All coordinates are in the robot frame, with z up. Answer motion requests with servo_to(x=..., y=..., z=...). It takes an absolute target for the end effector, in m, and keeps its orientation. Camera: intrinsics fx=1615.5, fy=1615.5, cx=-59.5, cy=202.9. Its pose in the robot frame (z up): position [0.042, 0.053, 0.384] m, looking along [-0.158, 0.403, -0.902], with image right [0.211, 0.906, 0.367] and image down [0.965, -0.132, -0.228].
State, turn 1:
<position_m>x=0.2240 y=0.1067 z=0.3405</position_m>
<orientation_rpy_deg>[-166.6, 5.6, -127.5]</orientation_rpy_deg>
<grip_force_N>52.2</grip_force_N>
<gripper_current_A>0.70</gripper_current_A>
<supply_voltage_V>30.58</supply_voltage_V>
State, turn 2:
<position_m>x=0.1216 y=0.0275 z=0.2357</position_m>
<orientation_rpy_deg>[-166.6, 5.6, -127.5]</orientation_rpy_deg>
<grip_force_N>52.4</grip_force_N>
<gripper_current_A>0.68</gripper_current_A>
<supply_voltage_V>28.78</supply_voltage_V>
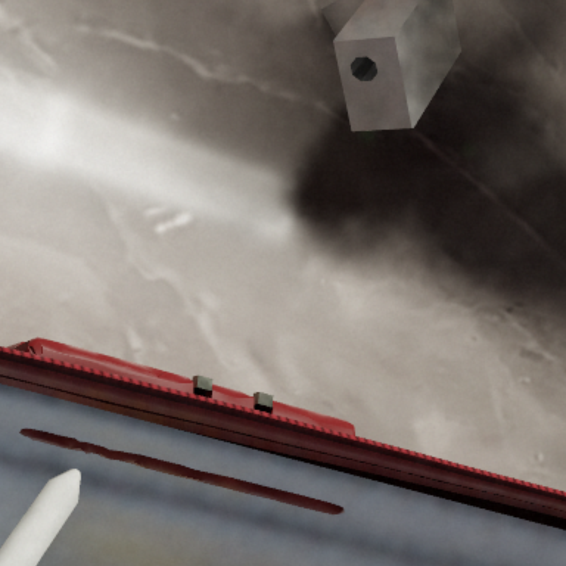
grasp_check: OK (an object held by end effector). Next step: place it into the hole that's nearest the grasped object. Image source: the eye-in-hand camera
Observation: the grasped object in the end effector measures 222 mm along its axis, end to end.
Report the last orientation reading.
[-166.6, 5.6, -127.5]
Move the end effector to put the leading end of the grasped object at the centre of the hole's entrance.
servo_to(x=0.0394, y=0.1729, z=0.1594)
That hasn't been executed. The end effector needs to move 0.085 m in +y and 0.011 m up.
servo_to(x=0.1216, y=0.1125, z=0.2467)
